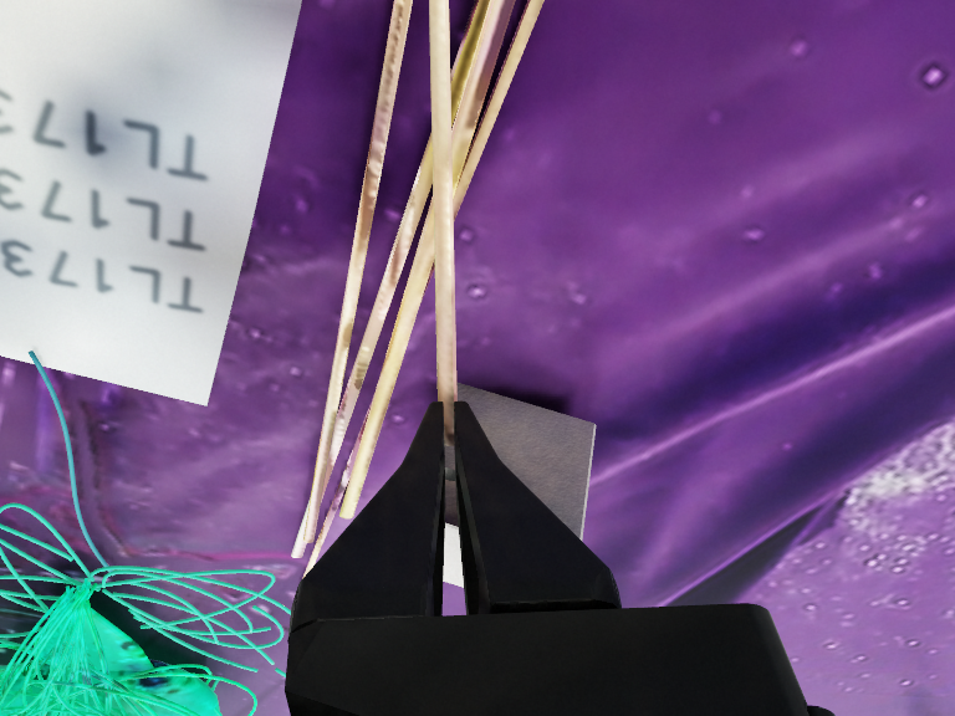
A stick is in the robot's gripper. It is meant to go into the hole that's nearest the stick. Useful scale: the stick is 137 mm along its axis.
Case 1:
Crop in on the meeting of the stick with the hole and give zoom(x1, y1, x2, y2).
zoom(360, 330, 560, 530)
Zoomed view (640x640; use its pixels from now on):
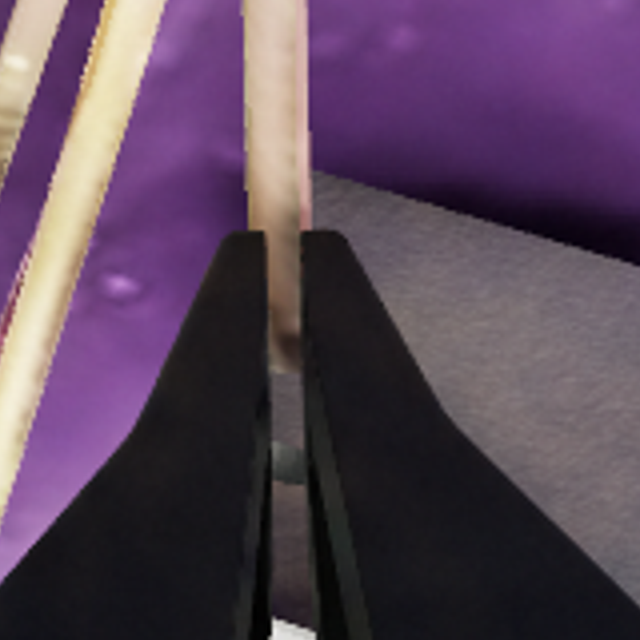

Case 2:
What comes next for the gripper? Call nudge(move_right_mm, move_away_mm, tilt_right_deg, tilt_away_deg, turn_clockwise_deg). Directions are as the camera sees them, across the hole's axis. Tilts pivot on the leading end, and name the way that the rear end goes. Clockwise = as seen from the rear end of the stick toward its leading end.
nudge(2.2, 0.1, 11, -2, 0)
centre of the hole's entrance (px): (283, 463)
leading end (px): (282, 361)
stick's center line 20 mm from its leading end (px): (277, 162)
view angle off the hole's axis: 43°
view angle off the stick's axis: 48°
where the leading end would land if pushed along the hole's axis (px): (258, 457)
